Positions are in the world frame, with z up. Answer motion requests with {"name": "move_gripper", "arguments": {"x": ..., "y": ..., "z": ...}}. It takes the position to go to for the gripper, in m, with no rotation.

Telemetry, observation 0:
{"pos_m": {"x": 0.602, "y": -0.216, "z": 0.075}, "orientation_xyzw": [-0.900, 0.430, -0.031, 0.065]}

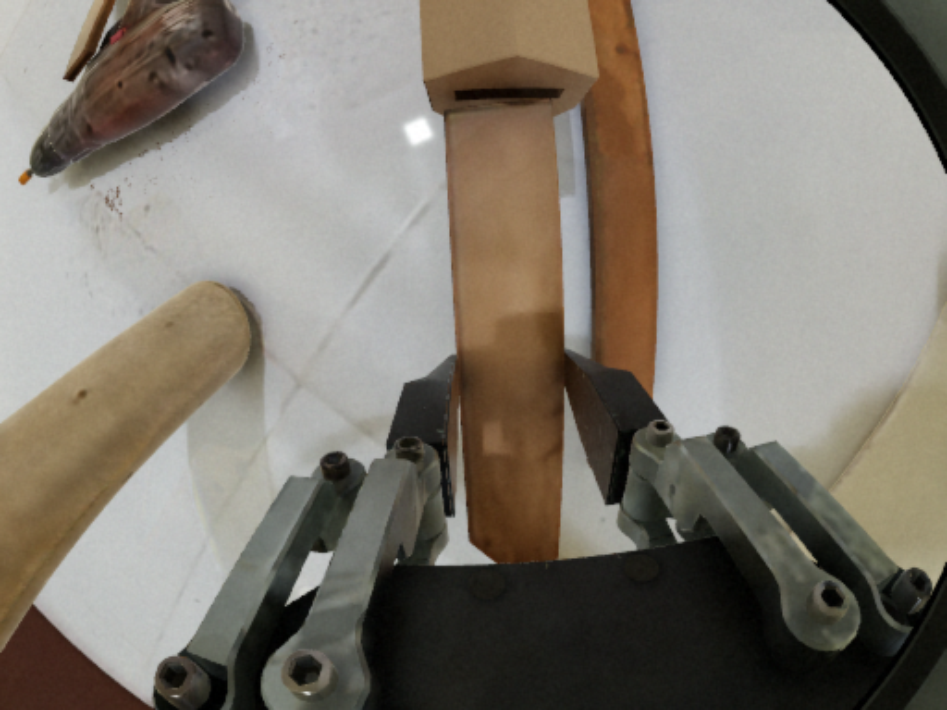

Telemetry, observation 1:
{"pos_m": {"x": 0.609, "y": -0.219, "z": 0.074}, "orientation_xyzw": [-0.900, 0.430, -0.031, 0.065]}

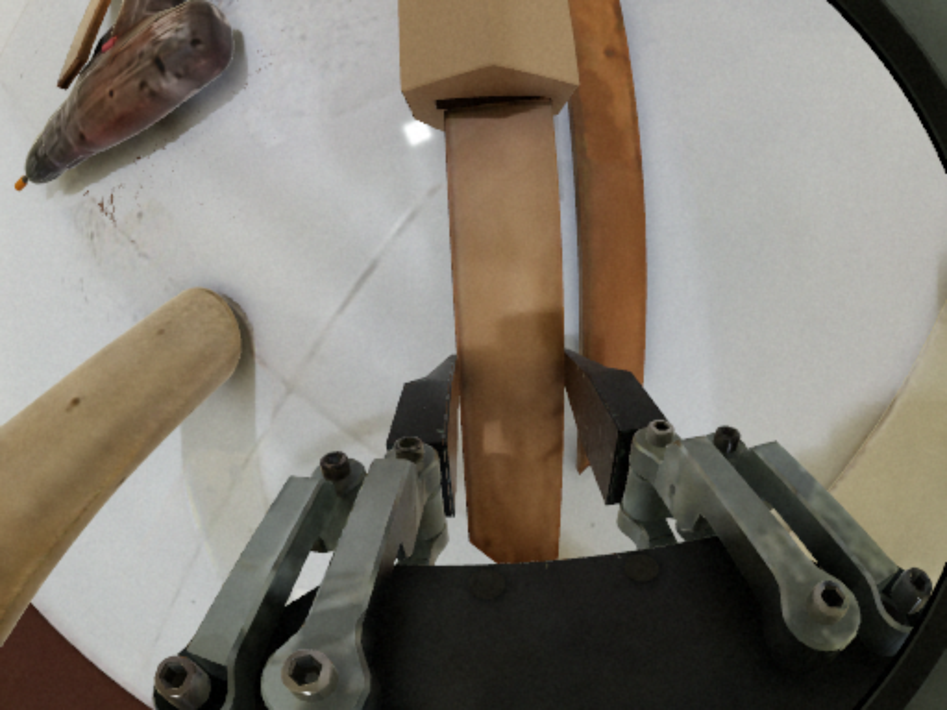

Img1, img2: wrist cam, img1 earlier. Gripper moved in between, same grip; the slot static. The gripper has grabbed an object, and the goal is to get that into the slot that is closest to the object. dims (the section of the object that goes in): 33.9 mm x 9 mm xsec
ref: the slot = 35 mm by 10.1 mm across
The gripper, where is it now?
{"x": 0.609, "y": -0.219, "z": 0.074}
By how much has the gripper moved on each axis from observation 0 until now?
{"x": 0.007, "y": -0.003, "z": -0.001}
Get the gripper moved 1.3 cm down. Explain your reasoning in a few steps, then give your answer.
Now at {"x": 0.609, "y": -0.219, "z": 0.074}
Move by {"x": 0.000, "y": 0.000, "z": -0.013}
x: 0.609 + 0.000 = 0.609
y: -0.219 + 0.000 = -0.219
z: 0.074 - 0.013 = 0.061
=> {"name": "move_gripper", "arguments": {"x": 0.609, "y": -0.219, "z": 0.061}}
